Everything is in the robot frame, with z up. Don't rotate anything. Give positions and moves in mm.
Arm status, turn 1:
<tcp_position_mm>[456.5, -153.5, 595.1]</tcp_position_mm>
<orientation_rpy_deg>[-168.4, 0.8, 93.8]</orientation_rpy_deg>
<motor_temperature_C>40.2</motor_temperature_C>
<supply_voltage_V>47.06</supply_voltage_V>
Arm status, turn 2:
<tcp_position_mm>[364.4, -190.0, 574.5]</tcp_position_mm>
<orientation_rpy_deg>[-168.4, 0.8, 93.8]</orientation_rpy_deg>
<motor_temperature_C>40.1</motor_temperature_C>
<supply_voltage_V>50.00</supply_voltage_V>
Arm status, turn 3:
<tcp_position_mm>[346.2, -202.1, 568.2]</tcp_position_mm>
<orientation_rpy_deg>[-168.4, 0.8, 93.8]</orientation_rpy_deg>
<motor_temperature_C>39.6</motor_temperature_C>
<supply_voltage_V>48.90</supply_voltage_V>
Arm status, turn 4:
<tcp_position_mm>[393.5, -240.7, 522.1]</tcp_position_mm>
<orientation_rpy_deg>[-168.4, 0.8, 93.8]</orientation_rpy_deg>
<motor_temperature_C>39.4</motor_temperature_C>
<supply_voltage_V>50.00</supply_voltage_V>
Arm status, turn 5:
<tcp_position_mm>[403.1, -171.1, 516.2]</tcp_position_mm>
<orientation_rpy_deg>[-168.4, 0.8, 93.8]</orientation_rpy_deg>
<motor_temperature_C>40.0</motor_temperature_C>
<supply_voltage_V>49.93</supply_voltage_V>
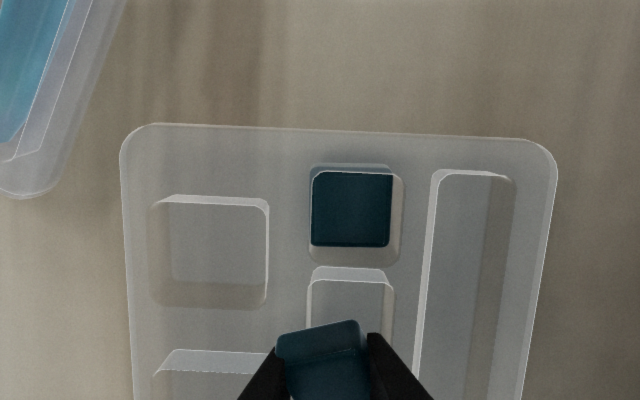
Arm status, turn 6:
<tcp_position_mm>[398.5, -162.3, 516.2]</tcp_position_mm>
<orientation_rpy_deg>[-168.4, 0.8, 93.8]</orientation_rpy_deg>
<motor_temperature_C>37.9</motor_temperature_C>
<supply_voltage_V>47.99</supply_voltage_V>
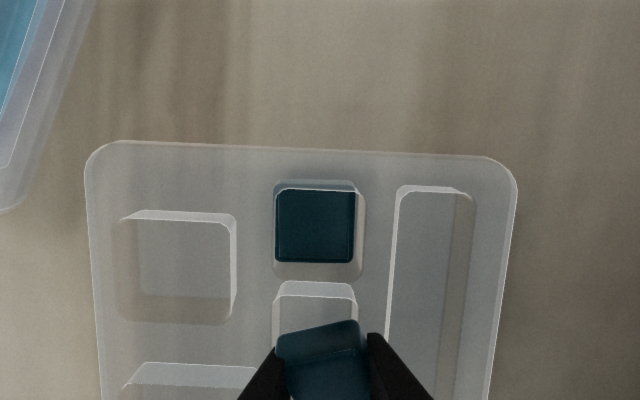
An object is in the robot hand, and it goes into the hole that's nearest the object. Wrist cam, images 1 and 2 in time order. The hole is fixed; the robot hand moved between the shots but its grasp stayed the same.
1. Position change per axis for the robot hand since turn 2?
[34.1, 27.7, -58.3]
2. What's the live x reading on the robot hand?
398.5 mm
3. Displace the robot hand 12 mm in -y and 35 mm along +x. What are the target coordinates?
[433.5, -174.3, 516.2]
